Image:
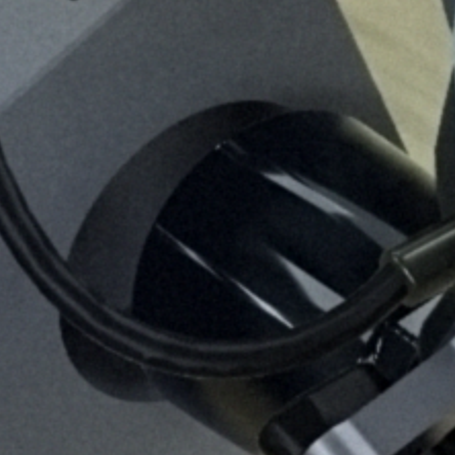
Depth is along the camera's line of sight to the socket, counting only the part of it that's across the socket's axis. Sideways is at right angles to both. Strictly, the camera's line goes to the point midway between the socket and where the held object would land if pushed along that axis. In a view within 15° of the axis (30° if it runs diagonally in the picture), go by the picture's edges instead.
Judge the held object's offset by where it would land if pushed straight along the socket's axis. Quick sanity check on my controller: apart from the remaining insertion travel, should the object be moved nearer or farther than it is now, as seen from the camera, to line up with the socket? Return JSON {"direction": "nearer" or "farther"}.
{"direction": "nearer"}
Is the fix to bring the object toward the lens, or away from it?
Toward the lens, 2.8 mm.
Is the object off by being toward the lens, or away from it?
Away from the lens, 2.8 mm.
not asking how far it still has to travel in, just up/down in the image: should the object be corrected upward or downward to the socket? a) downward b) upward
a
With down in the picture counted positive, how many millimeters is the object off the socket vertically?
-7.8 mm
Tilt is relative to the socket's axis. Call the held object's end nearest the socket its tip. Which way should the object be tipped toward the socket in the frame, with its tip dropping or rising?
rising
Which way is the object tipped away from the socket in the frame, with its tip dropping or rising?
dropping
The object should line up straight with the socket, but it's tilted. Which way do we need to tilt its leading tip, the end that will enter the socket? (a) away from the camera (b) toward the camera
b
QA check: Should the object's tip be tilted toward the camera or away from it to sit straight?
The tip should be tilted 6.6° toward the camera.
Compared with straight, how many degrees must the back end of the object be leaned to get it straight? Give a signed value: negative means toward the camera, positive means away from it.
+6.6°
